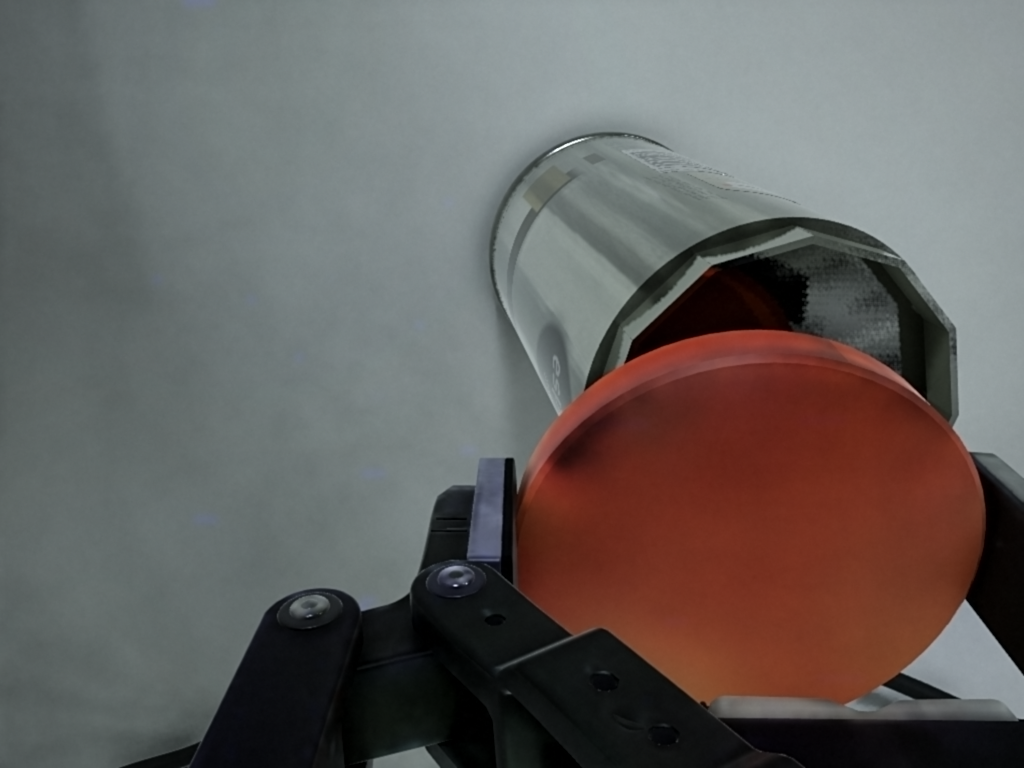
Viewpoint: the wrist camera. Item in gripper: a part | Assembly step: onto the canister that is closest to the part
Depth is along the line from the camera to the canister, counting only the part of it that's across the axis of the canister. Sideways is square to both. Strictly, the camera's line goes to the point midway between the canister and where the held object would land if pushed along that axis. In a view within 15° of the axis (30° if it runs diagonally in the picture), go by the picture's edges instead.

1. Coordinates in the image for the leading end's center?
(731, 529)

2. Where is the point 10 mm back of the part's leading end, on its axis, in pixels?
(744, 566)

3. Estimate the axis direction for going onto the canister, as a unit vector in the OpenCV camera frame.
[-0.16, -0.38, 0.91]

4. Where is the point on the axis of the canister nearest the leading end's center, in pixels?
(817, 454)

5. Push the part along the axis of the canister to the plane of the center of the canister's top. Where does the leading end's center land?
(705, 494)

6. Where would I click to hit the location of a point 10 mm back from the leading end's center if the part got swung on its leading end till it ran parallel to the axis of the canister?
(755, 562)

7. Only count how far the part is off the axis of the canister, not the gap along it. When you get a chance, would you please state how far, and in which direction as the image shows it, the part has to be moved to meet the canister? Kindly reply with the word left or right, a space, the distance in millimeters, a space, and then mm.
right 19.4 mm

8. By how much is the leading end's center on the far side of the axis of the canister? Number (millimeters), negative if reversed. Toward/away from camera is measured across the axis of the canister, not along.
0.9

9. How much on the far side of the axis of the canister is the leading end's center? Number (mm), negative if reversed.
0.9

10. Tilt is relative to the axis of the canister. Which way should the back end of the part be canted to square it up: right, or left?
It should be canted right.

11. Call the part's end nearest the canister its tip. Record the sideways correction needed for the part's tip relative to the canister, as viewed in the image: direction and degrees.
Left, 10°
